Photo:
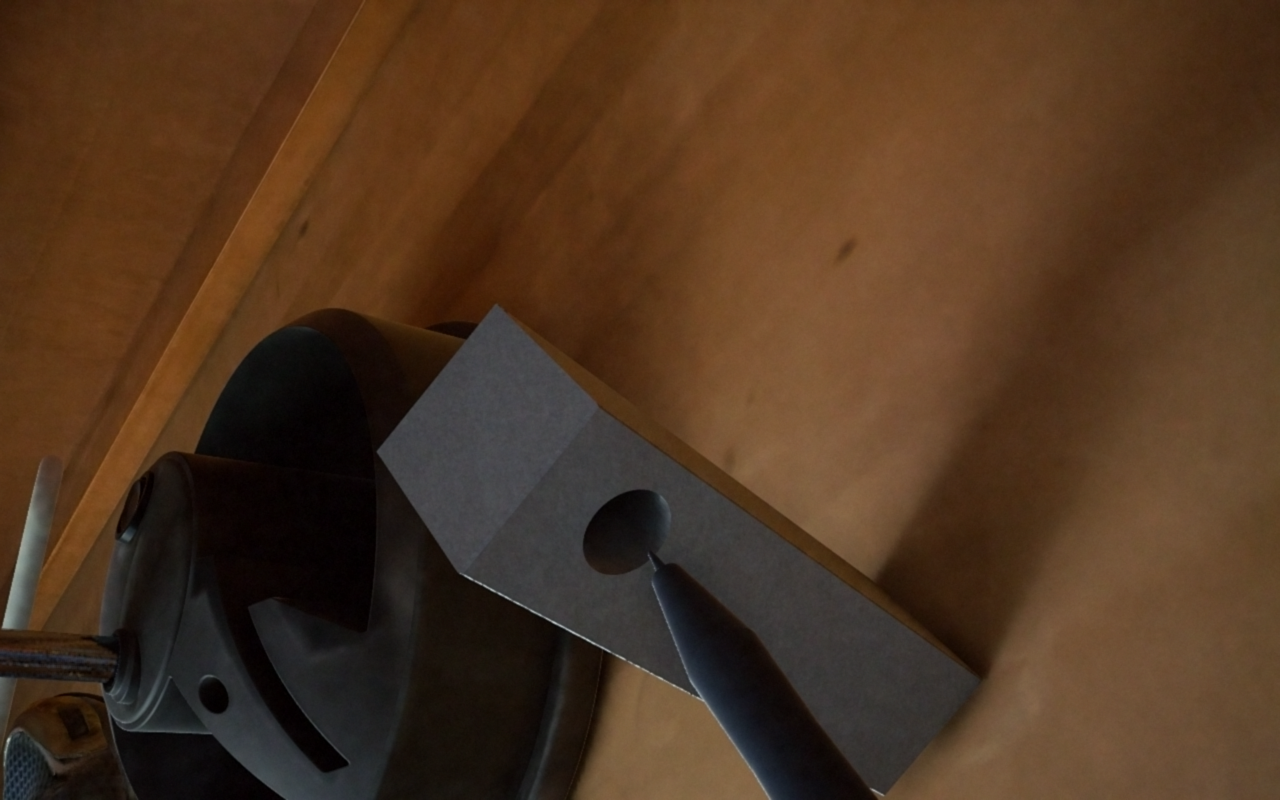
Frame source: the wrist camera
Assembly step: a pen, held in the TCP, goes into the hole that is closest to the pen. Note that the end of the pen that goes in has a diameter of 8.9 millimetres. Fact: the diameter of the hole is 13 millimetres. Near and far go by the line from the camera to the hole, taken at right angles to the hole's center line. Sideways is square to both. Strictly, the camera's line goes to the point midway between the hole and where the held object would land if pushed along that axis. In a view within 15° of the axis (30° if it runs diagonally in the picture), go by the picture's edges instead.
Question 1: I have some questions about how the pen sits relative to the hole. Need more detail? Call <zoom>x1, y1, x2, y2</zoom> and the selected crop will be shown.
<zoom>470, 260, 880, 670</zoom>
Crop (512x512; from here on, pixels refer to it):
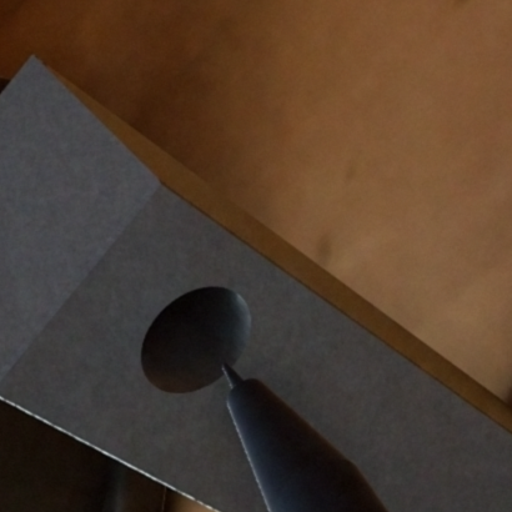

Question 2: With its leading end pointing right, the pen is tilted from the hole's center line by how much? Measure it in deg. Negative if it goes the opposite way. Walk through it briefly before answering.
Leading end at (224, 363)
10 mm back along its center line: (268, 427)
If it were straight, that would be at (276, 421)
The difference has a component of 9.8 px left
At about 10.84 px/mm, that's 9.8 / 10.84 = 0.9 mm
Its rear end leans asin(0.9 / 10) = 5° that way, so its leading end points right
Answer: 5

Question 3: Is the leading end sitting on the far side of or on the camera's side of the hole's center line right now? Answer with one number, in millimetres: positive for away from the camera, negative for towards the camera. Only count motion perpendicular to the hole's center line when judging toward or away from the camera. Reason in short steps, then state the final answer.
Leading end at (224, 363), hole at (196, 340)
Gap along the axis ≈ 10.5 mm
Pushed straight in, it lands at (175, 309)
Its miss has a component of 37.4 px towards the camera
Scale that way ≈ 7.03 px/mm
Offset = 37.4 / 7.03 = 5.3 mm
Answer: -5.3

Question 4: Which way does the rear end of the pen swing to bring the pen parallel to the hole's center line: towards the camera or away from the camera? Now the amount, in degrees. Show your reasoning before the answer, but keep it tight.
Leading end at (224, 363)
10 mm back along its center line: (268, 427)
If it were straight, that would be at (276, 421)
The difference has a component of 0.2 px away from the camera
At about 7.28 px/mm, that's 0.2 / 7.28 = 0.0 mm
Its rear end leans asin(0.0 / 10) = 0° that way
Answer: 0 deg
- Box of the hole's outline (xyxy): [140, 286, 250, 393]
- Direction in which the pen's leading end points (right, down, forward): [-0.41, -0.50, 0.76]
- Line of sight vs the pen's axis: 46 deg
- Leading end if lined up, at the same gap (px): (245, 395)
